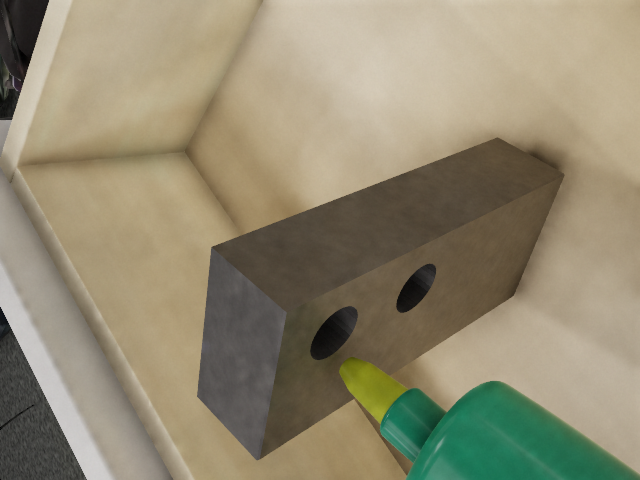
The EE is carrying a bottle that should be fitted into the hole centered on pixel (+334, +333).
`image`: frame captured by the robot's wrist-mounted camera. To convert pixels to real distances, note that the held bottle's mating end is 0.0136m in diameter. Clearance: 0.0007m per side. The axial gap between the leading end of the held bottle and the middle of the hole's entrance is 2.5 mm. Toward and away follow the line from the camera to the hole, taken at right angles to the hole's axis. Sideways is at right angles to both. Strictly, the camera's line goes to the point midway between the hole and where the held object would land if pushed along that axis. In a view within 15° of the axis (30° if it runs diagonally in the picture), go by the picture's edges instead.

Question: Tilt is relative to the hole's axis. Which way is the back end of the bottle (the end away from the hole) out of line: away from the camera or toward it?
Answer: Away from the camera

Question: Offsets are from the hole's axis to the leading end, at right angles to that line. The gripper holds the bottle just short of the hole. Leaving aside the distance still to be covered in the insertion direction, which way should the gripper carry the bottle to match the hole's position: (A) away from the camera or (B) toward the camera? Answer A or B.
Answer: B

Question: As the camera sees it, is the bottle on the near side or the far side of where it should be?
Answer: the far side
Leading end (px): (345, 364)
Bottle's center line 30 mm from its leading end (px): (443, 448)
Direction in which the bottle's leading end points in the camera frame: [-0.69, -0.53, 0.49]
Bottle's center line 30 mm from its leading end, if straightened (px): (441, 448)
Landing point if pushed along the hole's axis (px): (338, 358)
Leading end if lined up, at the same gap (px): (341, 339)
